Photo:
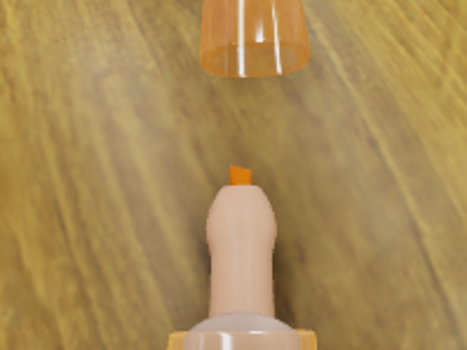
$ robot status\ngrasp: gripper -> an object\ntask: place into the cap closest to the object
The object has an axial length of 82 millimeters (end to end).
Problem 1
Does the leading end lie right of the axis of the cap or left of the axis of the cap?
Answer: left
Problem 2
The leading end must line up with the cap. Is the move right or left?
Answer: right
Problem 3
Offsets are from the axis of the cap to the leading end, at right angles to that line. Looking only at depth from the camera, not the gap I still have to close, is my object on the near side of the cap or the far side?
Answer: It's on the near side.
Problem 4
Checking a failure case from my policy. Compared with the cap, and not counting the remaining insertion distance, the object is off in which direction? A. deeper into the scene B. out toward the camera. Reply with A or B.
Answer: B
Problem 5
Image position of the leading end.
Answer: [240, 165]
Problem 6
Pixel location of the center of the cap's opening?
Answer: [255, 60]
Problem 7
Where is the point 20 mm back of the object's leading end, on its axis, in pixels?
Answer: [241, 263]
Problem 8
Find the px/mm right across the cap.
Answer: 4.4
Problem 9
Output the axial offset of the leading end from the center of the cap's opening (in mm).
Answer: 26.3
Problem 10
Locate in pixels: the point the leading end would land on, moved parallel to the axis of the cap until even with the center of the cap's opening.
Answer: [236, 54]
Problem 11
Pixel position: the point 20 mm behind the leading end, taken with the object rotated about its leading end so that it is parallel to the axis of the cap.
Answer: [243, 264]
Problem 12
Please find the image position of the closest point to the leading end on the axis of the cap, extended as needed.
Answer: [261, 169]
